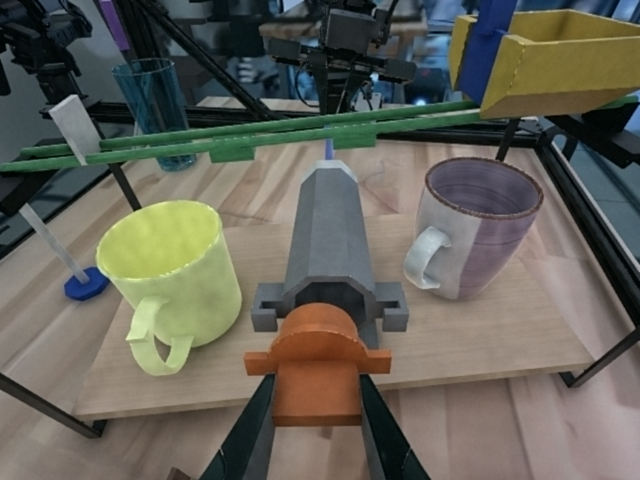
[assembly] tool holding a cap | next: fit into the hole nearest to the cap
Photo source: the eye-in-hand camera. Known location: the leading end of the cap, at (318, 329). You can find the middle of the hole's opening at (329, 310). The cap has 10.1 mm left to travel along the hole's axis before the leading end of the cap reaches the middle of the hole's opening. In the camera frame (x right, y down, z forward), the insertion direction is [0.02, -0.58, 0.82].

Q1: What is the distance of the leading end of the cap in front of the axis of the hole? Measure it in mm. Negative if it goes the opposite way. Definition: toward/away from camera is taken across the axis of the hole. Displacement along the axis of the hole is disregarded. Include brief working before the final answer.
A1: Leading end at (318, 329), hole at (329, 310)
Gap along the axis ≈ 10.1 mm
Pushed straight in, it lands at (318, 313)
Its miss has a component of 3.9 px away from the viewer
Scale that way ≈ 1.3 px/mm
Offset = 3.9 / 1.3 = 3.0 mm
So: -3.0
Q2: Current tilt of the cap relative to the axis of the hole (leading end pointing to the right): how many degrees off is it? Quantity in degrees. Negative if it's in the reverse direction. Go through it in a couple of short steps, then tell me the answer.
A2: Leading end at (318, 329)
30 mm back along its center line: (317, 383)
If it were straight, that would be at (316, 386)
The difference has a component of 1.3 px to the right
At about 2.35 px/mm, that's 1.3 / 2.35 = 0.6 mm
Its rear end leans asin(0.6 / 30) = 1° that way, so its leading end points to the left
So: -1
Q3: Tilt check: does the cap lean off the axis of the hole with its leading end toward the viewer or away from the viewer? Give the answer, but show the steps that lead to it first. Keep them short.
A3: If it were straight, the cap would be seen about 51° from end-on
It's seen about 47° from end-on
Its rear end leans 51 - 47 = 4° toward the viewer, so its leading end points away from the viewer
So: Away
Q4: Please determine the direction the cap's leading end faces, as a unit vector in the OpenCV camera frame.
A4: [0.01, -0.52, 0.86]
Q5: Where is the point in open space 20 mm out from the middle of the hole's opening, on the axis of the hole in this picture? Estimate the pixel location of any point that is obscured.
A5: (329, 342)
